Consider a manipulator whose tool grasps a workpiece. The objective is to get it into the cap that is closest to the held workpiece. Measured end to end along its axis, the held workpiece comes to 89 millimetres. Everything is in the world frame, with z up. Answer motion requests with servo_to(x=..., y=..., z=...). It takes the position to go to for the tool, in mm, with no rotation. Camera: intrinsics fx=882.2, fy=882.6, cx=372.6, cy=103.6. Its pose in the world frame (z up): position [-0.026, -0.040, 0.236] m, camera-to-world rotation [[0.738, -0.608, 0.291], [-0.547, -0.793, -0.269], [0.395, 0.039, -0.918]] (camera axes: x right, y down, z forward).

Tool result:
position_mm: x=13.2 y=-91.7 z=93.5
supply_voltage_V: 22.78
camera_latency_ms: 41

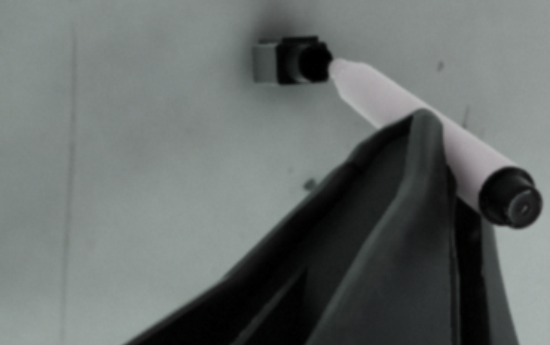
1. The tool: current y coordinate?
-91.7
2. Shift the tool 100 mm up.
servo_to(x=13.2, y=-91.7, z=193.5)
